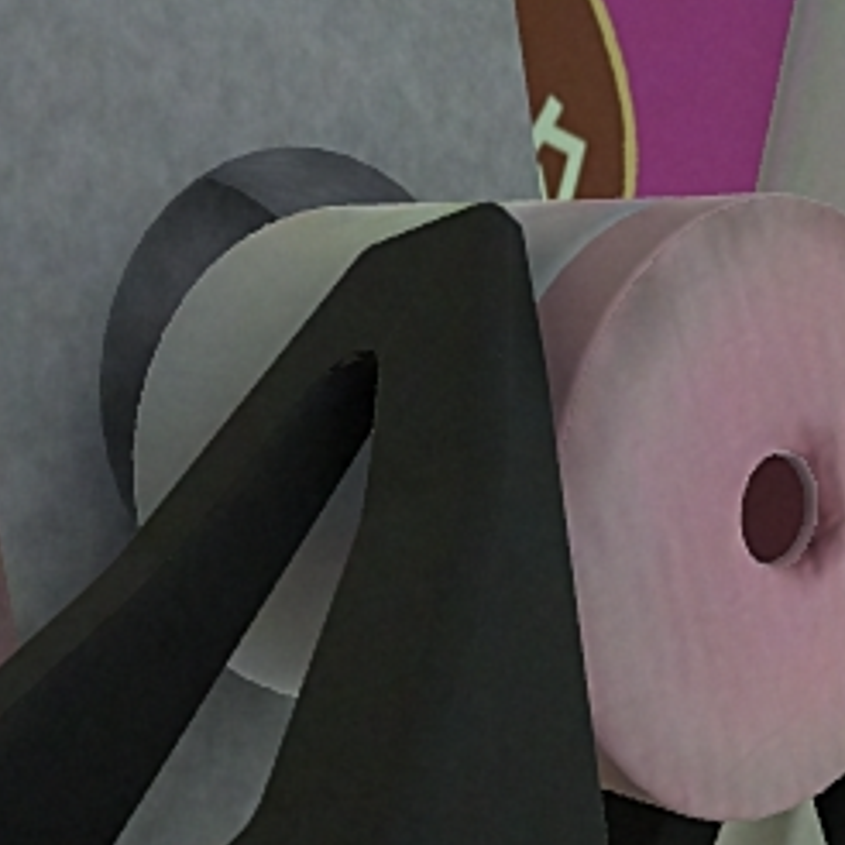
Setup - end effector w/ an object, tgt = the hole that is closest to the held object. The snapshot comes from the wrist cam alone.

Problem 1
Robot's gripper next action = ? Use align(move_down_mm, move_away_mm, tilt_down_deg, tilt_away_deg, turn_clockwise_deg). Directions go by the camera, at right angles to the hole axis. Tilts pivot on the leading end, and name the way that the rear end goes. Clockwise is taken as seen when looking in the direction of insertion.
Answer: align(-6.3, 0.3, -3, 1, 0)
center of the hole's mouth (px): (311, 388)
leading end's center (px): (340, 452)
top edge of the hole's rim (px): (318, 147)
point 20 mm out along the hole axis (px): (440, 389)
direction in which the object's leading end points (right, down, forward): [-0.61, -0.07, 0.79]
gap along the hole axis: 5 mm
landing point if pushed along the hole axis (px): (307, 450)
